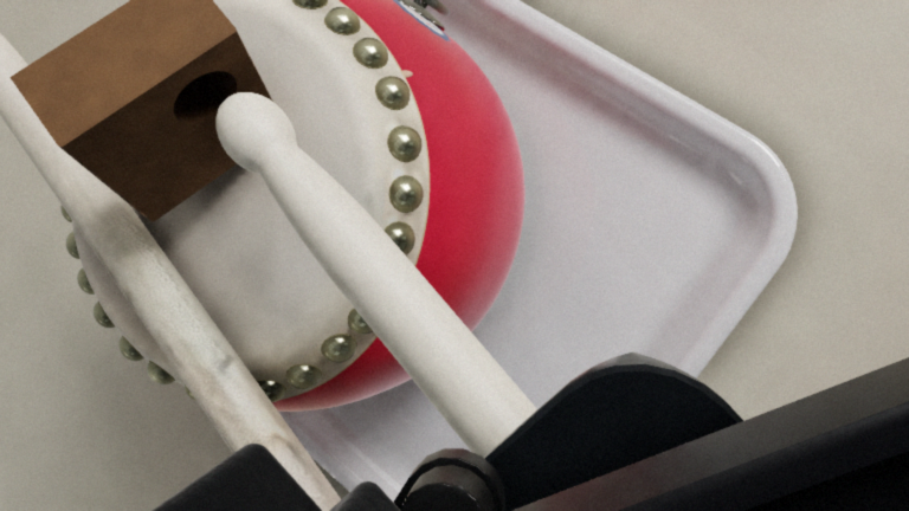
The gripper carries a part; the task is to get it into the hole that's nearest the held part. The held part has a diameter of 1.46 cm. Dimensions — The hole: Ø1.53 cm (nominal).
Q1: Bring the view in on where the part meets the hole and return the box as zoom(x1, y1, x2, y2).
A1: zoom(120, 10, 410, 300)
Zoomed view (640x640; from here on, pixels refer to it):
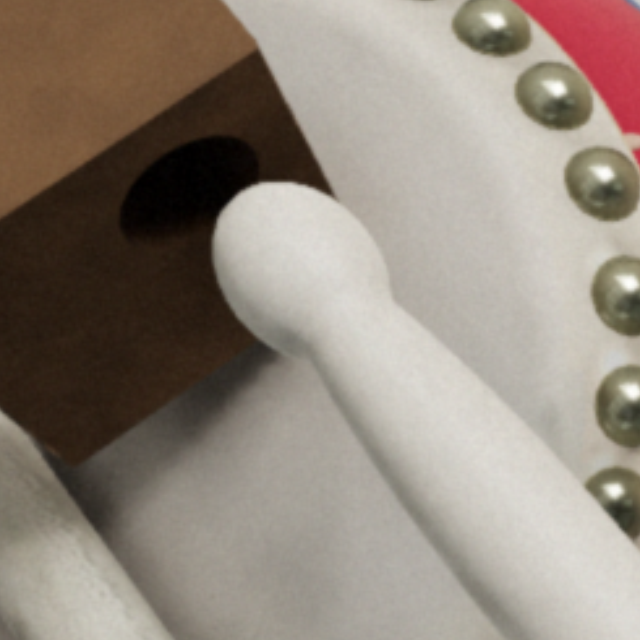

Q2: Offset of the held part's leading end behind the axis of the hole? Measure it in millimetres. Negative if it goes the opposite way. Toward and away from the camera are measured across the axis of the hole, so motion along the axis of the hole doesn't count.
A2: -3.5

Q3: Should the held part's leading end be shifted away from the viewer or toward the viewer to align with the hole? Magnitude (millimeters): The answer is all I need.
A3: away, 3.5 mm

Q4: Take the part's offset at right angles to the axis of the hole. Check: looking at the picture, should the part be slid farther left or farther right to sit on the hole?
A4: Farther left

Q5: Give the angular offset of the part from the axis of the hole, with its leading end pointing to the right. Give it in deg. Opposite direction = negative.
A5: -1.1

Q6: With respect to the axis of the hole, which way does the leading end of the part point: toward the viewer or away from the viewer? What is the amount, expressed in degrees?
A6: away, 0.4 degrees
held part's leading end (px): (243, 202)
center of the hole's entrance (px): (190, 194)
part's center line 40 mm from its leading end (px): (494, 502)
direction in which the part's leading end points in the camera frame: [-0.64, -0.73, 0.24]
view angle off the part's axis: 56.6 degrees
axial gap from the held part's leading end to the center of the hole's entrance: 6.5 mm
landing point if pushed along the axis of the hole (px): (206, 156)
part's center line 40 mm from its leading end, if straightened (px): (487, 508)
